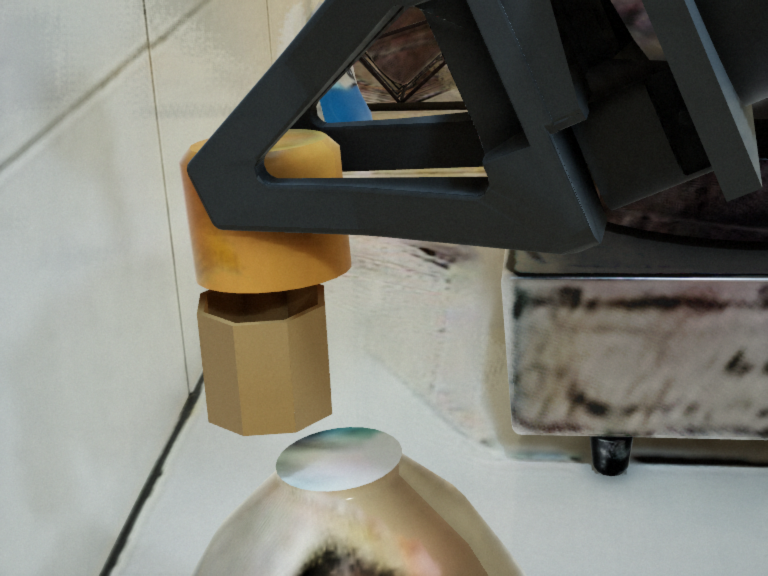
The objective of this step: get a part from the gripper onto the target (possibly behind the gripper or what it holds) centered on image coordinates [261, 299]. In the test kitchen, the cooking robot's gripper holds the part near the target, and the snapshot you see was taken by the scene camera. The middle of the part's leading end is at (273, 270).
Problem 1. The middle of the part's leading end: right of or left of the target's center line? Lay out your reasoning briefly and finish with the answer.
Leading end at (273, 270), target at (261, 299)
Gap along the axis ≈ 3.4 mm
Pushed straight on, it lands at (275, 285)
Its miss has a component of 14.8 px right
Scale that way ≈ 4.69 px/mm
Offset = 14.8 / 4.69 = 3.2 mm
=> Right

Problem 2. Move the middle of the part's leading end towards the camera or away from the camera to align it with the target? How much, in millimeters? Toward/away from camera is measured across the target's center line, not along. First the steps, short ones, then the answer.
Leading end at (273, 270), target at (261, 299)
Gap along the axis ≈ 3.4 mm
Pushed straight on, it lands at (275, 285)
Its miss has a component of 12.2 px away from the camera
Scale that way ≈ 1.76 px/mm
Offset = 12.2 / 1.76 = 6.9 mm
=> 6.9 mm towards

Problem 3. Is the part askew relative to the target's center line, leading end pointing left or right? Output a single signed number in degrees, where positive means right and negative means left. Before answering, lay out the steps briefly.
Leading end at (273, 270)
10 mm back along its center line: (269, 225)
If it were straight, that would be at (270, 227)
The difference has a component of 0.7 px left
At about 4.71 px/mm, that's 0.7 / 4.71 = 0.1 mm
Its tail end leans asin(0.1 / 10) = 1° that way, so its leading end points right
=> 1

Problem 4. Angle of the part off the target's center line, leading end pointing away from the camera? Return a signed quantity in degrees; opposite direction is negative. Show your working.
If it were straight, the part would be seen about 69° from end-on
It's seen about 75° from end-on
Its tail end leans 75 - 69 = 6° away from the camera, so its leading end points towards the camera
=> -6
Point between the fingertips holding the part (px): (231, 169)
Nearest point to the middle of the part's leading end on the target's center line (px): (260, 283)
